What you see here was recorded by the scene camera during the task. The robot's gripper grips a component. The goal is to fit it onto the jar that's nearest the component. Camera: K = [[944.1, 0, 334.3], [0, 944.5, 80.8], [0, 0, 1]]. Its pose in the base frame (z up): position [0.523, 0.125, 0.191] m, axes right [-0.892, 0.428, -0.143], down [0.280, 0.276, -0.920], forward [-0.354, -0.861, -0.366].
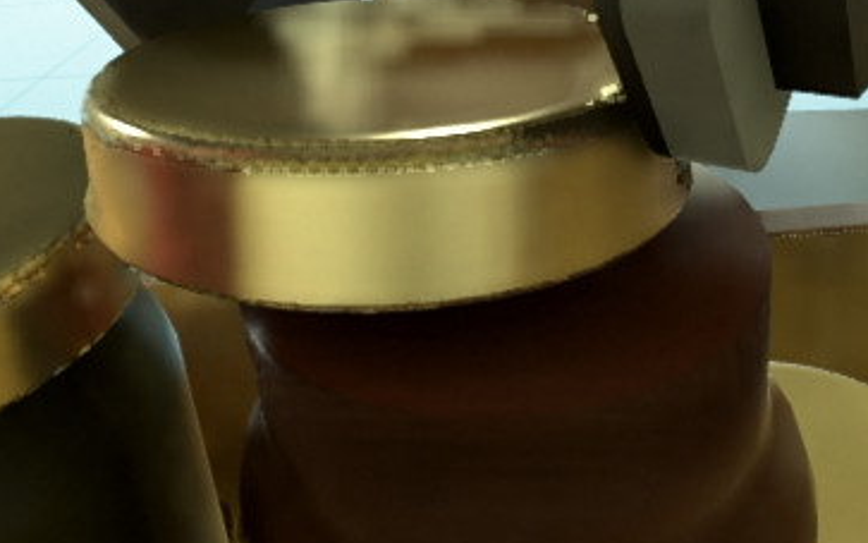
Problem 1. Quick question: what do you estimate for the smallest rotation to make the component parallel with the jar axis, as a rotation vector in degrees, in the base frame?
[-3, 6, 0]
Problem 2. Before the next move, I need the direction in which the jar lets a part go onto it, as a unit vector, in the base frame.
[0.00, 0.00, -1.00]
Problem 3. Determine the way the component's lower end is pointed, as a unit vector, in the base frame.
[0.11, 0.06, -0.99]
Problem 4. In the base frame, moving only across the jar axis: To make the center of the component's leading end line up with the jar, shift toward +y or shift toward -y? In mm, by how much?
+y, 8.8 mm
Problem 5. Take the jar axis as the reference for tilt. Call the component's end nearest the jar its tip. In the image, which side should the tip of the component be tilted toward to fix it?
Right
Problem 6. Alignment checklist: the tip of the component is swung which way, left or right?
left
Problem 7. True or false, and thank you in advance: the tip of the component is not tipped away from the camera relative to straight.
True
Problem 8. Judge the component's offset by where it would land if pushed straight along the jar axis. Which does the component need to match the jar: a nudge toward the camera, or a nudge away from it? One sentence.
It needs a nudge toward the camera.
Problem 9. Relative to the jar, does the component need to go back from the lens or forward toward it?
Forward toward the lens, 5.5 mm.
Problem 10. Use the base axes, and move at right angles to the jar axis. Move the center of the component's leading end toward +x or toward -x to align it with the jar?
-x
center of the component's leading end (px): [382, 166]
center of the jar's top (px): [489, 235]
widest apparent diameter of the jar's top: 540 px
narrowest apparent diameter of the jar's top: 295 px
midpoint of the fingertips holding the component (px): [354, 6]
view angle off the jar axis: 58 deg
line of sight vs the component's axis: 69 deg
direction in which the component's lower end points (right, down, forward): [0.07, 0.96, 0.27]
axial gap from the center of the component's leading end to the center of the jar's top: 4.6 mm
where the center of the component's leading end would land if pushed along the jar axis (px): [389, 212]
